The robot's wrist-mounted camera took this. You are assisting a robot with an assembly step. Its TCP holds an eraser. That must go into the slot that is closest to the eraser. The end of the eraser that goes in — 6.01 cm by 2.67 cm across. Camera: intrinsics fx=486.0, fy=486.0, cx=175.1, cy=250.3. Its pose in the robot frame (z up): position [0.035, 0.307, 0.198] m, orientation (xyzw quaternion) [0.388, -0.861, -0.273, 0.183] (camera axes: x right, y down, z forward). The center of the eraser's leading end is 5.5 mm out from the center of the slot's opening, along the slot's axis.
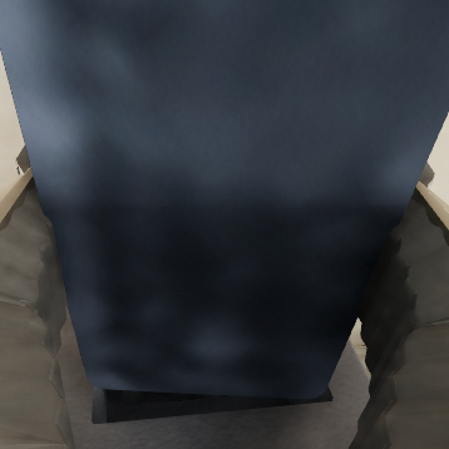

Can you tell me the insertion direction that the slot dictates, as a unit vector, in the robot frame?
[-0.78, 0.63, 0.00]
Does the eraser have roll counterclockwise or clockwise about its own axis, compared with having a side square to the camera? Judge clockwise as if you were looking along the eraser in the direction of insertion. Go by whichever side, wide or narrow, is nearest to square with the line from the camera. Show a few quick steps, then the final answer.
Across its leading end, its midline runs from (102, 347) to (310, 356)
Square to the camera, that would run from (103, 343) to (311, 361)
So it's rolled about 3° counterclockwise
So: counterclockwise
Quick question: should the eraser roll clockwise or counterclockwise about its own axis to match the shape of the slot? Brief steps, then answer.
Across its leading end, its midline runs from (102, 347) to (310, 356)
Matched to the slot, that would run from (100, 361) to (306, 343)
So it's rolled about 9° clockwise
So: counterclockwise
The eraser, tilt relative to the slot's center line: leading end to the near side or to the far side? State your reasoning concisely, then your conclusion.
If it were straight, the eraser would be seen about 40° from end-on
It's seen about 36° from end-on
Its tail end leans 40 - 36 = 4° to the near side, so its leading end points to the far side
So: far side
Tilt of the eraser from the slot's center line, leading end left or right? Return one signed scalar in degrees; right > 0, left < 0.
-1
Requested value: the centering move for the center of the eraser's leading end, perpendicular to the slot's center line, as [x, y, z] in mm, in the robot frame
[-0.3, -0.3, 0.7]
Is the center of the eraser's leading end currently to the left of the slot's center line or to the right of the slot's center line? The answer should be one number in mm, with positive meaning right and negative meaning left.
-0.6
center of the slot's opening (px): (206, 367)
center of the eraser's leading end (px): (205, 352)
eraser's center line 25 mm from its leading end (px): (209, 288)
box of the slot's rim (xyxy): [91, 320, 334, 424]
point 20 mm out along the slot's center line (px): (209, 315)
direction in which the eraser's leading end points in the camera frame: [0.00, 0.74, 0.67]
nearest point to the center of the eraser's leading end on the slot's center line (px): (207, 354)
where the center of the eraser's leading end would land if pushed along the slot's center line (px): (204, 365)
